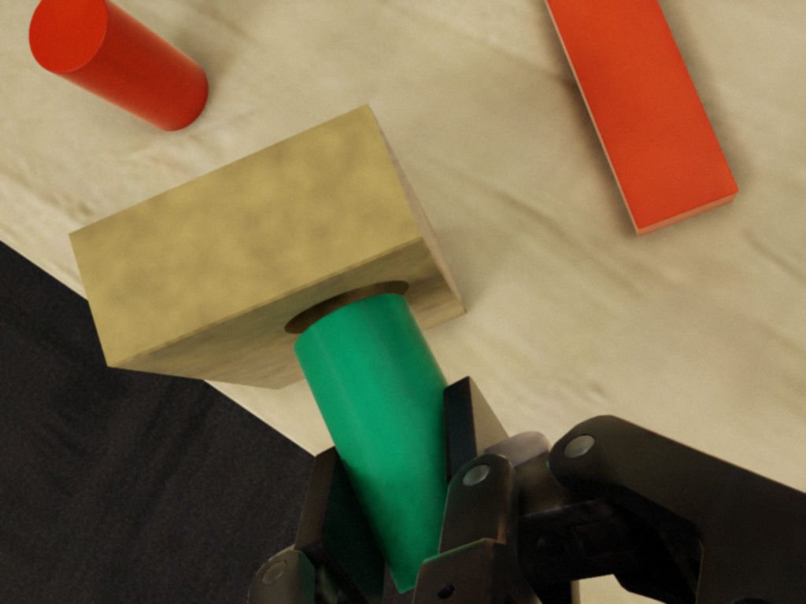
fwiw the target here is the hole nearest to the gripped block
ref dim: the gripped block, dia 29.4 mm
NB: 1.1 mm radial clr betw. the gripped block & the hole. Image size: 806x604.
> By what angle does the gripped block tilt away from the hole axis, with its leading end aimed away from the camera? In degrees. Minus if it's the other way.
+7
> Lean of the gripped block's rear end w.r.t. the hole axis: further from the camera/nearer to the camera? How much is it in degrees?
nearer, 7 deg
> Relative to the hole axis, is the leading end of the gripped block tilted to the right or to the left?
left
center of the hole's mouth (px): (347, 308)
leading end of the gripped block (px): (350, 325)
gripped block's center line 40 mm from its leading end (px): (422, 479)
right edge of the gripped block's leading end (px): (406, 299)
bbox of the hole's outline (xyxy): [284, 280, 408, 333]
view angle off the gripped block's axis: 71 deg
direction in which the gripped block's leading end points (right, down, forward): [-0.42, -0.85, 0.32]
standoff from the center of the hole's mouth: 4.1 mm
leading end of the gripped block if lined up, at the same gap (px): (353, 324)
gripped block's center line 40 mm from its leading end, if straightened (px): (409, 486)
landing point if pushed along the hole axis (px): (344, 309)
